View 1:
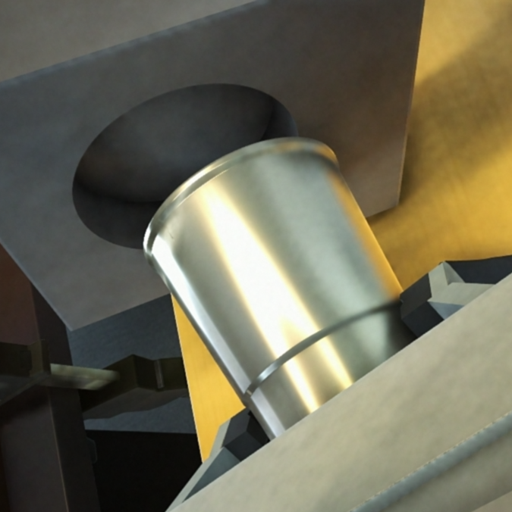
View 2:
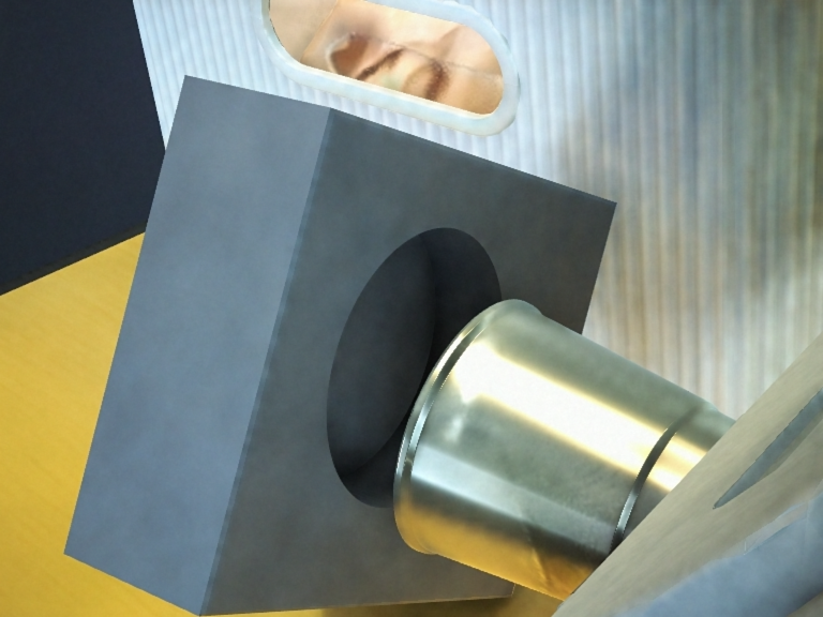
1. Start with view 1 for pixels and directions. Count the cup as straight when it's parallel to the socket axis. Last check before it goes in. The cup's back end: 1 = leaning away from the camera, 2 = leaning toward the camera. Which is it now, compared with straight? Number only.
1
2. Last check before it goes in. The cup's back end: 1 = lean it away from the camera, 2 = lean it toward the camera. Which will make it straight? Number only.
2
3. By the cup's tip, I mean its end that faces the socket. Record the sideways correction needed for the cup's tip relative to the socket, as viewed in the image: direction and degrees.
Right, 5°
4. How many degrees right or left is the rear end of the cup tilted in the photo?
5° right.
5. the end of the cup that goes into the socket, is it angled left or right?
left
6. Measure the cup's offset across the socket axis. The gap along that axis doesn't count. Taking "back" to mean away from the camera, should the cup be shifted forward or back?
forward
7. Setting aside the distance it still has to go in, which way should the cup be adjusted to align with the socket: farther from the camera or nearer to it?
Nearer
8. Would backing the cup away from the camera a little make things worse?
Yes
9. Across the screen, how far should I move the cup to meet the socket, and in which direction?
9.6 mm to the left
